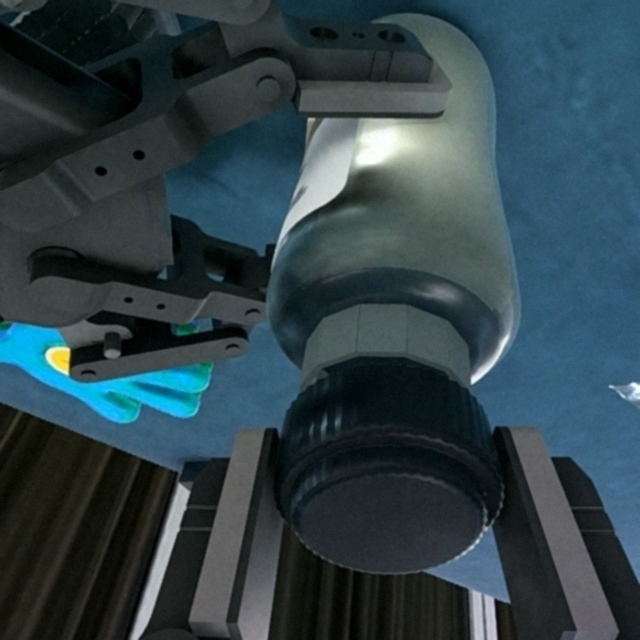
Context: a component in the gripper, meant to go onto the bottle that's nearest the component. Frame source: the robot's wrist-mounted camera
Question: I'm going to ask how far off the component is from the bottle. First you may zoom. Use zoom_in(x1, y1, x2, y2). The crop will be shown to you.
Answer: zoom_in(240, 290, 590, 640)
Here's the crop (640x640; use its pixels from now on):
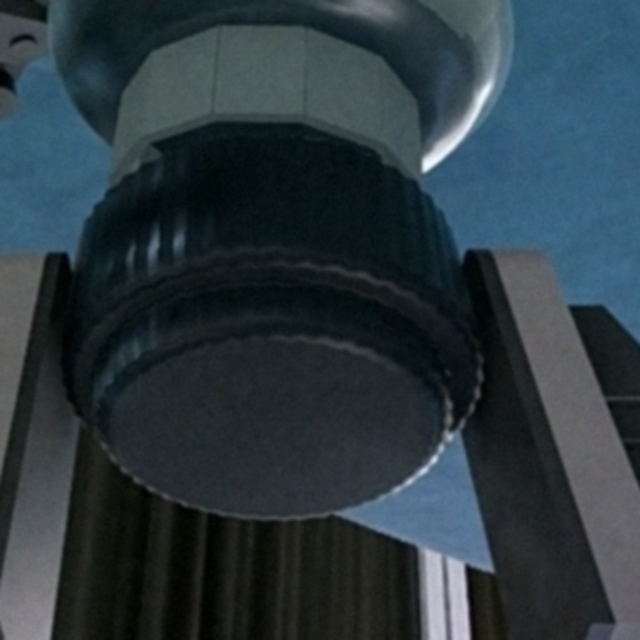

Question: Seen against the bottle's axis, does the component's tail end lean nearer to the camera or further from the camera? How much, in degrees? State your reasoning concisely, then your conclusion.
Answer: If it were straight, the component would be seen about 62° from end-on
It's seen about 50° from end-on
Its tail end leans 62 - 50 = 12° nearer to the camera, so its leading end points further from the camera
Answer: Nearer, 12 deg

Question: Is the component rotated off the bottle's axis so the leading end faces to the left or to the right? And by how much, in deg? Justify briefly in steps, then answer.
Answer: Leading end at (262, 269)
20 mm back along its center line: (272, 435)
If it were straight, that would be at (253, 454)
The difference has a component of 17.9 px to the right
At about 10.53 px/mm, that's 17.9 / 10.53 = 1.7 mm
Its tail end leans asin(1.7 / 20) = 5° that way, so its leading end points to the left
Answer: Left, 5 deg

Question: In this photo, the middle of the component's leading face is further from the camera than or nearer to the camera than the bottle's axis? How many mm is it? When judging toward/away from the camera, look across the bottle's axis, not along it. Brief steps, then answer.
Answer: Leading end at (262, 269), bottle at (264, 205)
Gap along the axis ≈ 7.2 mm
Pushed straight on, it lands at (265, 213)
Its miss has a component of 7.3 px further from the camera
Scale that way ≈ 4.58 px/mm
Offset = 7.3 / 4.58 = 1.6 mm
Answer: Further, 1.6 mm

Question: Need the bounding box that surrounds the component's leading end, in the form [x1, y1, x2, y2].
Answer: [75, 128, 454, 380]

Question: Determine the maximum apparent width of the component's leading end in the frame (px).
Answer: 380 px

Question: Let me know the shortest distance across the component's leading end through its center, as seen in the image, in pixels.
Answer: 250 px

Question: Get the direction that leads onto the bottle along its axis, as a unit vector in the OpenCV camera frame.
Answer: [0.12, -0.76, 0.64]

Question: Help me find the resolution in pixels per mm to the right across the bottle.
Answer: 8.8

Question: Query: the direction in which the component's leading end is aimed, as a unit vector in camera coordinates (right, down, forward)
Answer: [0.05, -0.61, 0.79]

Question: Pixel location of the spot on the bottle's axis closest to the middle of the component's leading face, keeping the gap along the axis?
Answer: (261, 262)
